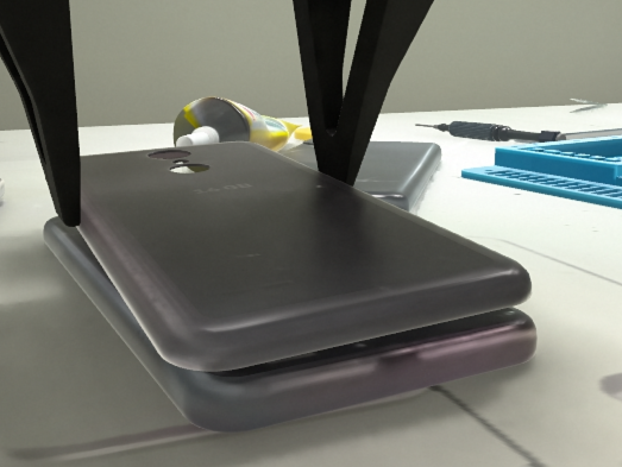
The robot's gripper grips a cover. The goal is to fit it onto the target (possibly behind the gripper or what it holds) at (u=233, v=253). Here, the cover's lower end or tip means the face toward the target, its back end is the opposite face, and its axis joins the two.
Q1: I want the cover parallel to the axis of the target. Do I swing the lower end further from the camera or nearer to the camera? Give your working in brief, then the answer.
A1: If it were straight, the cover would be seen about 78° from end-on
It's seen about 73° from end-on
Its back end leans 78 - 73 = 5° nearer to the camera, so its lower end points further from the camera
Final answer: nearer
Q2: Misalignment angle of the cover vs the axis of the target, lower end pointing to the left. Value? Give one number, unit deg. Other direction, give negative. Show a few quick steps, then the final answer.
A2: Lower end at (231, 218)
10 mm back along its center line: (230, 179)
If it were straight, that would be at (230, 178)
The difference has a component of 0.4 px to the left
At about 4.08 px/mm, that's 0.4 / 4.08 = 0.1 mm
Its back end leans asin(0.1 / 10) = 1° that way, so its lower end points to the right
Final answer: -1
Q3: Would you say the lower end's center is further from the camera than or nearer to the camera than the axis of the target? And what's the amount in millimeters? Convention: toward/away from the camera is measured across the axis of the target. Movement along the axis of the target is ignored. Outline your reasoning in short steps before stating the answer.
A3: Lower end at (231, 218), target at (233, 253)
Gap along the axis ≈ 9.2 mm
Pushed straight on, it lands at (232, 254)
Its miss has a component of 0.8 px nearer to the camera
Scale that way ≈ 1.04 px/mm
Offset = 0.8 / 1.04 = 0.8 mm
Final answer: 0.8 mm nearer
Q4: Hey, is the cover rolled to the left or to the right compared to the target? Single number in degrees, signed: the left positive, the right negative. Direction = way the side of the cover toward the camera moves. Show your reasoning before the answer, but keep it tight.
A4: Across its lower end, its midline runs from (84, 239) to (356, 200)
Matched to the target, that would run from (85, 241) to (354, 199)
So it's rolled about 2° to the left
Final answer: 2
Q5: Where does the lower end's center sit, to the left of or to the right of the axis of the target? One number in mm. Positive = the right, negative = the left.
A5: -0.2
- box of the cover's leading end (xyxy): [41, 150, 554, 384]
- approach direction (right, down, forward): [0.01, 0.99, 0.12]
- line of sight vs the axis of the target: 75 deg
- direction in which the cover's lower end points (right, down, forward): [0.01, 0.98, 0.20]
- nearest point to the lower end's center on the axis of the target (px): (232, 218)
